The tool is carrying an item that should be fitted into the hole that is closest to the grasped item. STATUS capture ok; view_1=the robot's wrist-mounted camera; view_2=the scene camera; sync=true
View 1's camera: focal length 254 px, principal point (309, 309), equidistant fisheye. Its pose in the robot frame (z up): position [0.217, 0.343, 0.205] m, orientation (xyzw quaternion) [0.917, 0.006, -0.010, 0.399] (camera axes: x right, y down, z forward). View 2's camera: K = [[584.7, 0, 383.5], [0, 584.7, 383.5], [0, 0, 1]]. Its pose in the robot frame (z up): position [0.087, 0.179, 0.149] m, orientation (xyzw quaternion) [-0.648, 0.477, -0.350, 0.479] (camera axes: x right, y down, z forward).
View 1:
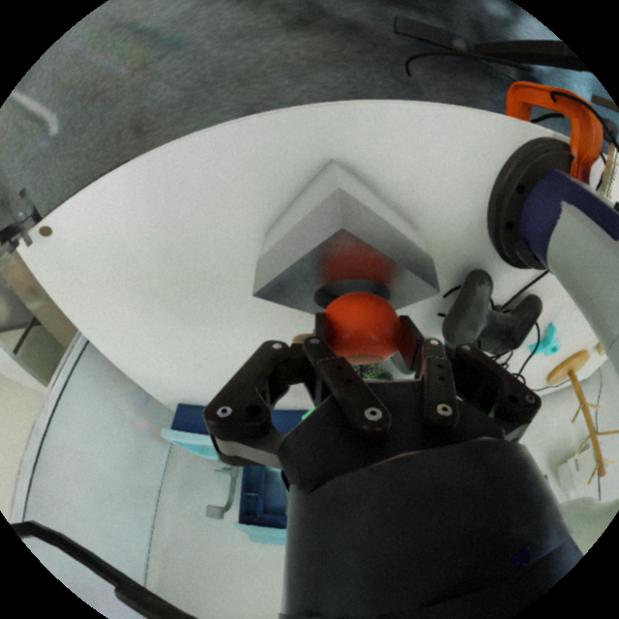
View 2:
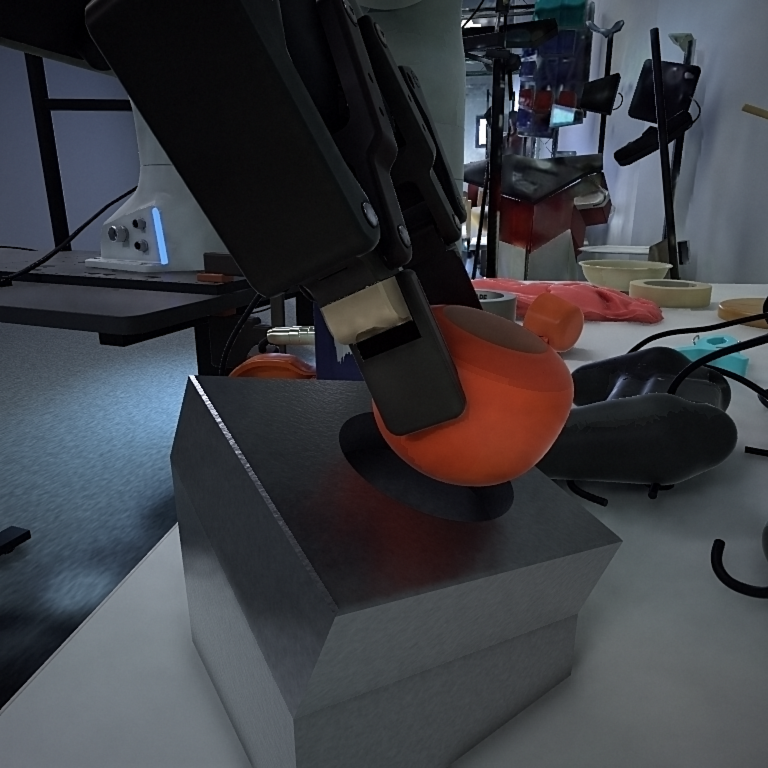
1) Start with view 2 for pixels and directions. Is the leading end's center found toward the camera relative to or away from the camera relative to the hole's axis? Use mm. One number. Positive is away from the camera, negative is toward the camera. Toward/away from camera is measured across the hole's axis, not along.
5.2
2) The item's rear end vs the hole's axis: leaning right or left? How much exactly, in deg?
Left, 1°
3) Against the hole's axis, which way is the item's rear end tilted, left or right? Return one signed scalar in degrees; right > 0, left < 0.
-1
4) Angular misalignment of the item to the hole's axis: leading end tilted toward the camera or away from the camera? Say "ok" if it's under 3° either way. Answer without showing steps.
ok
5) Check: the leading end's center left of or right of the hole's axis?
Right
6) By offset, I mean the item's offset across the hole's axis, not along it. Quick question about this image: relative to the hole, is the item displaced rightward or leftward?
It's displaced rightward.
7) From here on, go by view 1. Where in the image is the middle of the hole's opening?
(352, 298)
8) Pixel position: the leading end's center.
(358, 301)
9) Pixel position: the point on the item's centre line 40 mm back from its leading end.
(360, 354)
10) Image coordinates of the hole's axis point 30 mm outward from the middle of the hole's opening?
(354, 338)
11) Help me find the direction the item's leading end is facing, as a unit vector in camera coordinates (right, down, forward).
[0.04, -0.91, 0.41]
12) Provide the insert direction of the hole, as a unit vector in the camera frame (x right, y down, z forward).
[0.02, -0.92, 0.39]
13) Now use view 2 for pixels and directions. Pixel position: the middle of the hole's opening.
(427, 460)
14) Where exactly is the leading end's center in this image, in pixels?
(440, 455)
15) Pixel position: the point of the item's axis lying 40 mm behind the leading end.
(488, 339)
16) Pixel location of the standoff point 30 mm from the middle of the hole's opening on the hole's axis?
(464, 373)
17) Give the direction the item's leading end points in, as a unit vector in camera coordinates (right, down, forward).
[-0.30, 0.87, 0.39]
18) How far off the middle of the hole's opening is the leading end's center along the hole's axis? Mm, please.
0.7 mm
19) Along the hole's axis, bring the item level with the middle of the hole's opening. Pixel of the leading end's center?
(440, 457)
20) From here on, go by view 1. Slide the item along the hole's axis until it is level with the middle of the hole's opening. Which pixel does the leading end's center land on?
(358, 300)
